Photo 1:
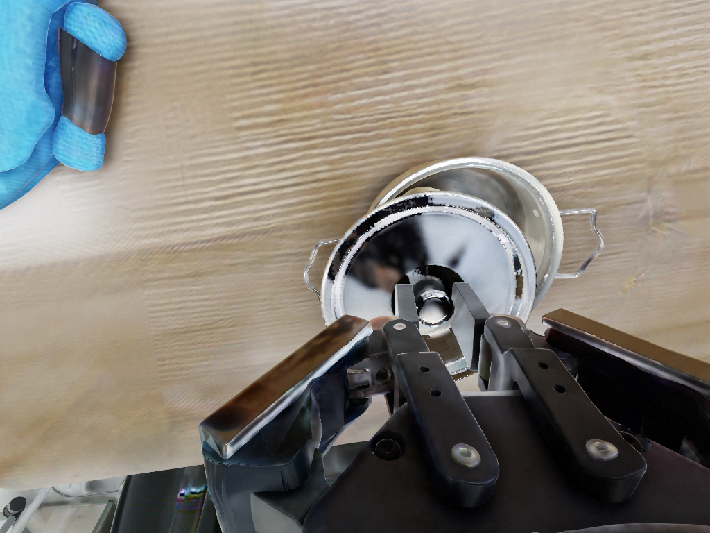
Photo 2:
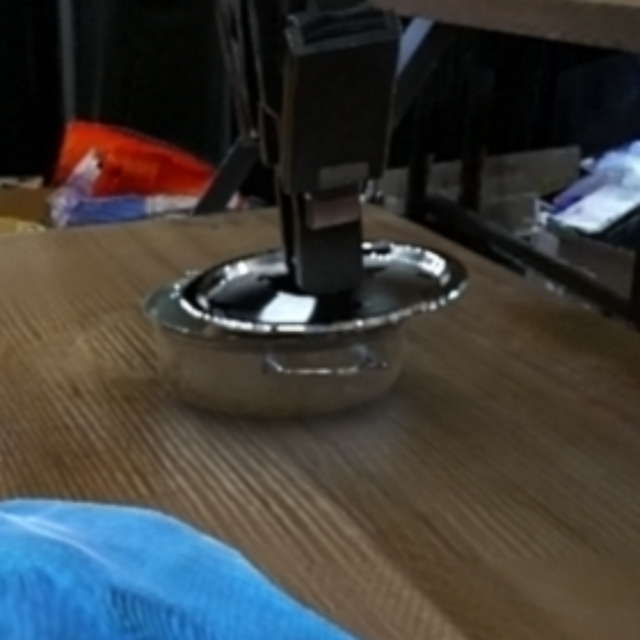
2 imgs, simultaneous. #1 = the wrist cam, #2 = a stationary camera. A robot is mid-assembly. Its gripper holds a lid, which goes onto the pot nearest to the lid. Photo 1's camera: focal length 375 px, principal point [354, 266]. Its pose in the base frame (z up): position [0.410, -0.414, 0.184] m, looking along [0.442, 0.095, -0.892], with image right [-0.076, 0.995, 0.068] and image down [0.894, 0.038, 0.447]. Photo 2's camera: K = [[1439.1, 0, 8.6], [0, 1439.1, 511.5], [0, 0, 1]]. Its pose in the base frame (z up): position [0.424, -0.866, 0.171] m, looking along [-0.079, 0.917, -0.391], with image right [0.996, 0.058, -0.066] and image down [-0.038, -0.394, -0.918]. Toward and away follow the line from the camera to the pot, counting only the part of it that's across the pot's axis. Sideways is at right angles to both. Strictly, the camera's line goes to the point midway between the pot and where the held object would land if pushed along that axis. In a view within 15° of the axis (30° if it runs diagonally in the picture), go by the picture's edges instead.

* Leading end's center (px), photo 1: [427, 296]
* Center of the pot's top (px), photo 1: [457, 265]
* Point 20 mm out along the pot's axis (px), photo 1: [472, 287]
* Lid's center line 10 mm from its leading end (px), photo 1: [432, 306]
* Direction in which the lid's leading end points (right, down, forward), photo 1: [-0.03, -0.37, 0.93]
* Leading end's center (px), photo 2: [321, 291]
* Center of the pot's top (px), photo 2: [278, 299]
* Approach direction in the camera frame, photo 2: [0.07, 0.92, 0.39]
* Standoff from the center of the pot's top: 6.1 mm
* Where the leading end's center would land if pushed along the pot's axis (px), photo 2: [321, 308]
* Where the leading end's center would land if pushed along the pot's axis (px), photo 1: [424, 289]

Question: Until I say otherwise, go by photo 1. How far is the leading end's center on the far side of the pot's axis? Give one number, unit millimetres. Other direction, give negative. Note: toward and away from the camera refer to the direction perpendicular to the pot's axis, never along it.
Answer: 2.9

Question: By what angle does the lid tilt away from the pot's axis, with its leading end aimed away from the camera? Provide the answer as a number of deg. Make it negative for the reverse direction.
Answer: 5
